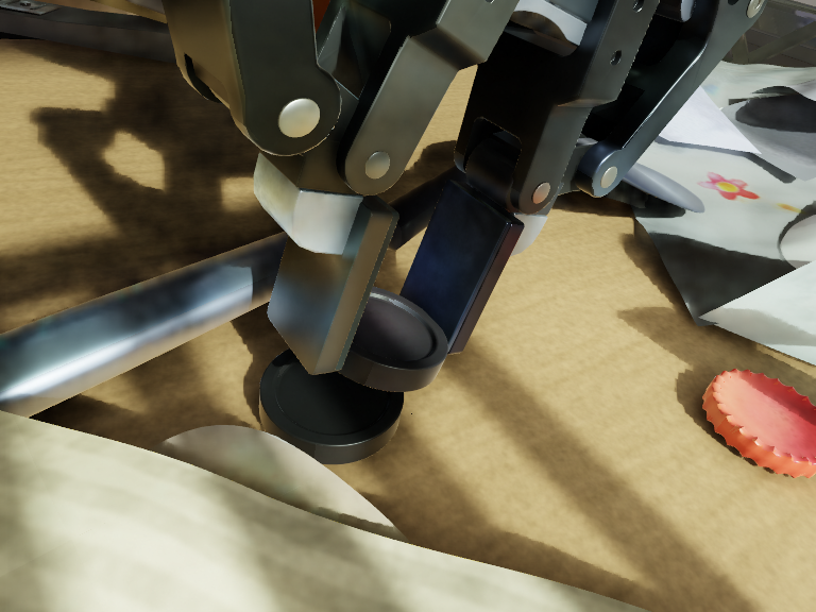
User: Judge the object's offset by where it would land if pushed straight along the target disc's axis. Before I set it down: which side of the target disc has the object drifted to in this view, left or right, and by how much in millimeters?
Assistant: Right, 7 millimeters
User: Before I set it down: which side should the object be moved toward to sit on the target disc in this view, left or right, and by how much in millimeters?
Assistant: Left, 7 millimeters
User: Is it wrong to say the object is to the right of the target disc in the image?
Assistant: No
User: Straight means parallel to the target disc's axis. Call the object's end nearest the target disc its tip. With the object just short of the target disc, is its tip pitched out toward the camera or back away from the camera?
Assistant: Out toward the camera
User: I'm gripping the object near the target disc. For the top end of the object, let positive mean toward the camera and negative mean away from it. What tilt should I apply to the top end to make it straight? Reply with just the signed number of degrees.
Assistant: 8
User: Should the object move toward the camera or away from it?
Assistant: toward
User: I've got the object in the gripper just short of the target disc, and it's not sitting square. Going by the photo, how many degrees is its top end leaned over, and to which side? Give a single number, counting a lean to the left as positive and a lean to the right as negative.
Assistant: -11°
